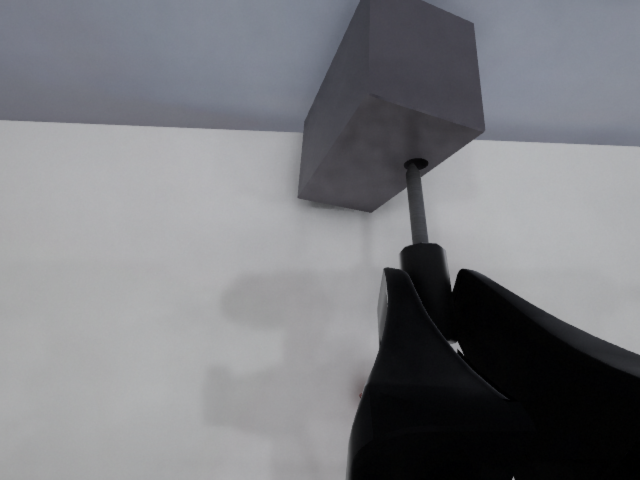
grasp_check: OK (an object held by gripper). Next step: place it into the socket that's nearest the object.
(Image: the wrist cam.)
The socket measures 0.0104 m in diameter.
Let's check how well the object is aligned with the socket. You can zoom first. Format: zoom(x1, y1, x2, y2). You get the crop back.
zoom(370, 130, 480, 240)
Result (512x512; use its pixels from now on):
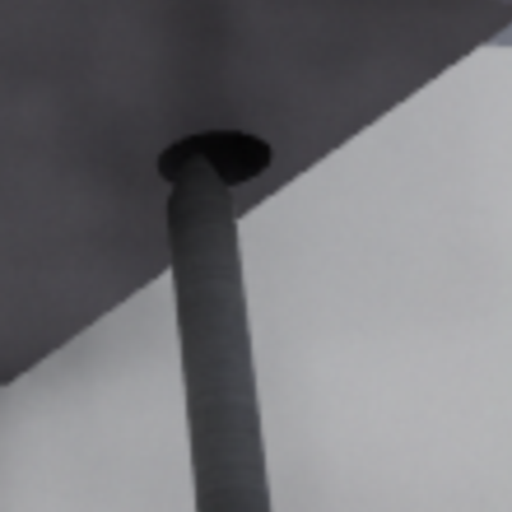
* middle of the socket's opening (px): [213, 161]
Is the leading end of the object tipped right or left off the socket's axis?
left
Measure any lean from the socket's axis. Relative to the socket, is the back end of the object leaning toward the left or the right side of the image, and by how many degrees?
Toward the right side, 4 degrees
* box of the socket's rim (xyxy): [157, 131, 272, 189]
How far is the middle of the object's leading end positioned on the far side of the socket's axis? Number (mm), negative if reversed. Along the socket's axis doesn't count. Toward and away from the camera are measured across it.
-1.8
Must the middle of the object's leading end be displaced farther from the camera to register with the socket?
yes
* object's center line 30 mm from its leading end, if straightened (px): [203, 464]
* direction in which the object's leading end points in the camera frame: [0.03, -0.92, 0.40]
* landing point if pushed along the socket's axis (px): [194, 153]
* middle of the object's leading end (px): [195, 160]
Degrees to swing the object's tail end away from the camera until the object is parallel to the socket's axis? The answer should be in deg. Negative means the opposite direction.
6
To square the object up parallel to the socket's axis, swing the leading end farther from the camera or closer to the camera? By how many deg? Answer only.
closer, 6 degrees
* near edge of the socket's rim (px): [213, 131]
